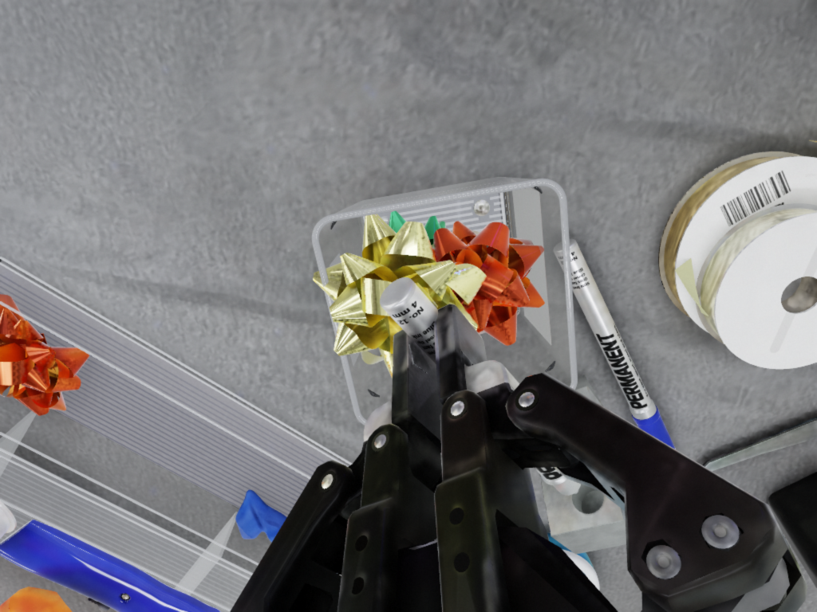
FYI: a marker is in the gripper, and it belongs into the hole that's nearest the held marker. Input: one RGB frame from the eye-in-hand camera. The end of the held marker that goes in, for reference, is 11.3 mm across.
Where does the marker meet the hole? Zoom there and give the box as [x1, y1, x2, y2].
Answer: [530, 440, 630, 540]
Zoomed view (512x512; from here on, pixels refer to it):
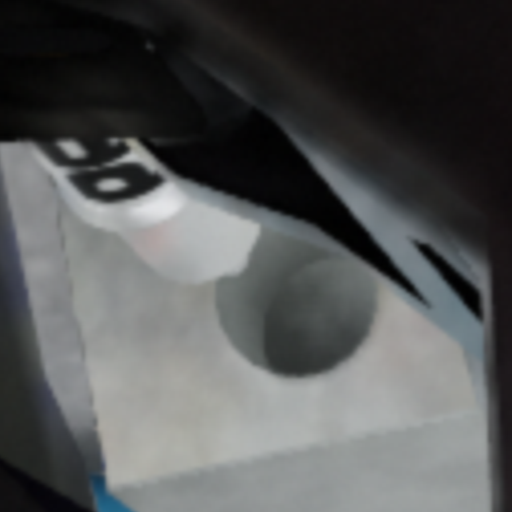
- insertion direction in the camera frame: [0.55, 0.55, 0.63]
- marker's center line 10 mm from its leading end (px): (188, 210)
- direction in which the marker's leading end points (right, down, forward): [0.57, 0.63, 0.53]
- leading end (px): (236, 263)
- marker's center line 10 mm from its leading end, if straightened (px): (194, 224)
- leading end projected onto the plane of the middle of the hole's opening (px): (254, 280)
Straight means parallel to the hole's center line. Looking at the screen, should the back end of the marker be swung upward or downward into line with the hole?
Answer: downward
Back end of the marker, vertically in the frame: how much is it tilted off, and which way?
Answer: 7°, up
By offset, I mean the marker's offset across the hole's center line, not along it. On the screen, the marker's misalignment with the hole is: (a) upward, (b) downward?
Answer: (a) upward
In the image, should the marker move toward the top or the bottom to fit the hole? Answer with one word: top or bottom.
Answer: bottom
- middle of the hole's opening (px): (294, 293)
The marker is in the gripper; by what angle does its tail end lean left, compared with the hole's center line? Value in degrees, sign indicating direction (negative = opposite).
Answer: 2
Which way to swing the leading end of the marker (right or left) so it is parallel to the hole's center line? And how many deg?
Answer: 2° left
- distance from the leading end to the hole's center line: 3.7 mm
